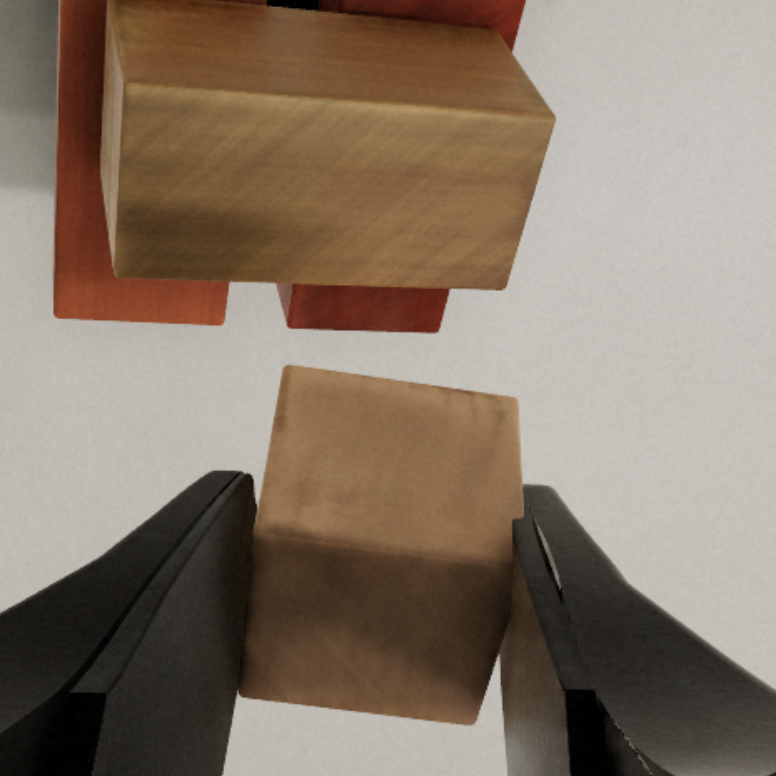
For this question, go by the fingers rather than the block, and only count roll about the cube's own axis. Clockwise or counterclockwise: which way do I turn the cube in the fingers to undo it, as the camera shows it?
counterclockwise

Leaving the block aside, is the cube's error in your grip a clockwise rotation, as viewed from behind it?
Yes

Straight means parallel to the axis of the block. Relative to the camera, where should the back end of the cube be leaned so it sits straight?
Away from the camera

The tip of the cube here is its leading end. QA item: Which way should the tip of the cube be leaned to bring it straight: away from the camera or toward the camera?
The tip should be leaned 5° toward the camera.

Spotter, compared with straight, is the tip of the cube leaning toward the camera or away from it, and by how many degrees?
Away from the camera, 5°

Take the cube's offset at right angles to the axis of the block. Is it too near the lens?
No

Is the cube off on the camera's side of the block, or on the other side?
the other side

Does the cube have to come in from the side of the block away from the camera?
Yes

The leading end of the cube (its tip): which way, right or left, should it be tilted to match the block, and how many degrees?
Left, 15°

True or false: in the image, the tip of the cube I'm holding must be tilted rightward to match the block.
False

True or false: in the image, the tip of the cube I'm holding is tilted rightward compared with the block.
True

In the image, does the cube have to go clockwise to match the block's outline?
Yes.

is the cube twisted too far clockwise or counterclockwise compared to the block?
counterclockwise
